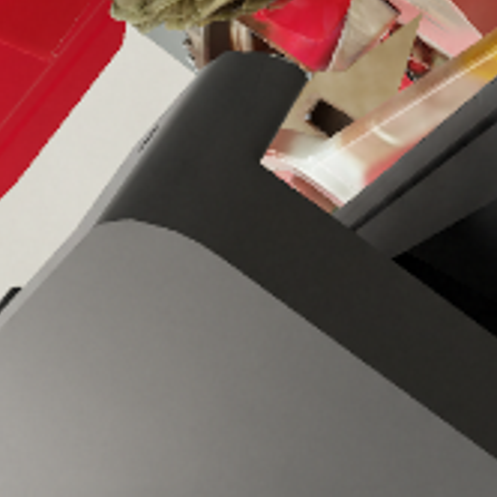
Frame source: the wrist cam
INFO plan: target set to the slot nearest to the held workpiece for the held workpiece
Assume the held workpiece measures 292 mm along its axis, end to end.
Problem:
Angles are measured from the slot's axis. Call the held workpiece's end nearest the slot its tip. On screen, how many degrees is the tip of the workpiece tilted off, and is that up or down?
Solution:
14°, down

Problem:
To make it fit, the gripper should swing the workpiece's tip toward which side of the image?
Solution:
Right

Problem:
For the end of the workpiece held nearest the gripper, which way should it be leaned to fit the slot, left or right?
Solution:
left

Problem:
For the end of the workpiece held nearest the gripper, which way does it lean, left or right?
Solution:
right

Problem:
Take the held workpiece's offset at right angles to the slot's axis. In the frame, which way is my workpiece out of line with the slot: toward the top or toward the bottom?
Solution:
bottom
